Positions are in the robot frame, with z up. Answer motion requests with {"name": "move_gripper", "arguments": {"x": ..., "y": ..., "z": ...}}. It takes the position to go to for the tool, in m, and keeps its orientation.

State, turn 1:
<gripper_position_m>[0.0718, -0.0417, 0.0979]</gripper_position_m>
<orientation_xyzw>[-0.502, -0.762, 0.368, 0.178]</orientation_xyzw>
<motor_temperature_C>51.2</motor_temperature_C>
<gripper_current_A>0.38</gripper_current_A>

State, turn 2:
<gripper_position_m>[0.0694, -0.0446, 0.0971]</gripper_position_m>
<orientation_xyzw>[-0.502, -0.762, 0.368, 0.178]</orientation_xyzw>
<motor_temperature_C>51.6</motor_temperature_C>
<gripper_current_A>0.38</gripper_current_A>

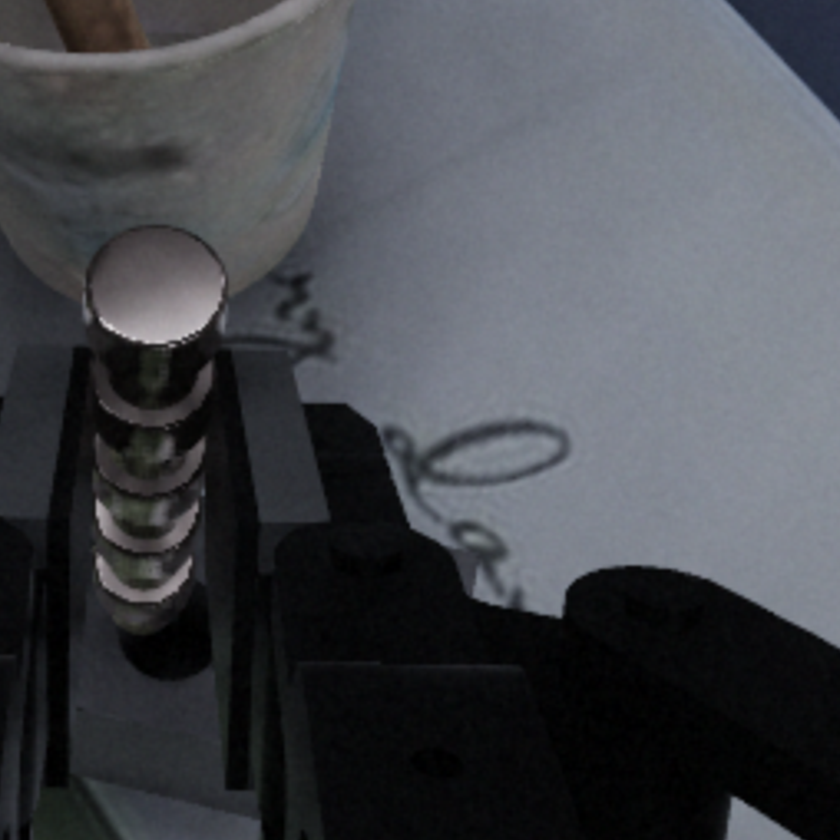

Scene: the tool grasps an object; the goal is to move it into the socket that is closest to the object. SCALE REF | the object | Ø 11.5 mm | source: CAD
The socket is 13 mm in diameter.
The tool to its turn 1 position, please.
{"name": "move_gripper", "arguments": {"x": 0.0718, "y": -0.0417, "z": 0.0979}}
